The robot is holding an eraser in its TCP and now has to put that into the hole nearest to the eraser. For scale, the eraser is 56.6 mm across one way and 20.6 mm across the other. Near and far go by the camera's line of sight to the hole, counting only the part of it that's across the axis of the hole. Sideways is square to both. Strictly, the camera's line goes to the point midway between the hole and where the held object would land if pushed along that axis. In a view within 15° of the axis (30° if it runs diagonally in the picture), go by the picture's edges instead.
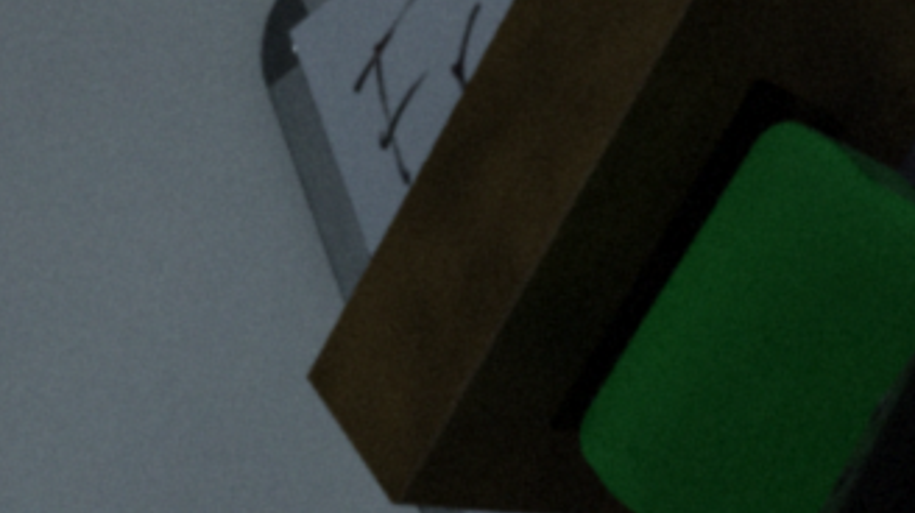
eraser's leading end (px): x=711, y=289
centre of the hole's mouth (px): x=701, y=273
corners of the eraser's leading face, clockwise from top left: x=766, y=116, x=847, y=155, x=665, y=436, x=571, y=426
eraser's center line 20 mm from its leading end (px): x=801, y=371
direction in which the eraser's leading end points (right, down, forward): [-0.63, -0.55, 0.55]
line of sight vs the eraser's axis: 54 deg
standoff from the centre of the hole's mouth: 0.0032 m
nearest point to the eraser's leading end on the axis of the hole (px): x=713, y=285
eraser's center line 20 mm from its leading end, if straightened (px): x=797, y=368
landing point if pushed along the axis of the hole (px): x=699, y=277
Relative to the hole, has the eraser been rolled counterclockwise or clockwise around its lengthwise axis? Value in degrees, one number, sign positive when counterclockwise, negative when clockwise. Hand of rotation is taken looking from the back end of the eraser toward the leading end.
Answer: 0
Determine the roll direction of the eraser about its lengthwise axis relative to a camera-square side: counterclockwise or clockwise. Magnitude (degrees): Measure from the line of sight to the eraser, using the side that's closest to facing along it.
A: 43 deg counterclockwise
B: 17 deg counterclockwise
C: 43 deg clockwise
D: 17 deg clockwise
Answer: B
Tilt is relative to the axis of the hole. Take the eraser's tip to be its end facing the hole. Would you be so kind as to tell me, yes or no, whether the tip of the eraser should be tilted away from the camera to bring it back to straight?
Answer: Yes
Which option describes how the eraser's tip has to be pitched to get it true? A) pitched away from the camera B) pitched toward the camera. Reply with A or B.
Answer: A
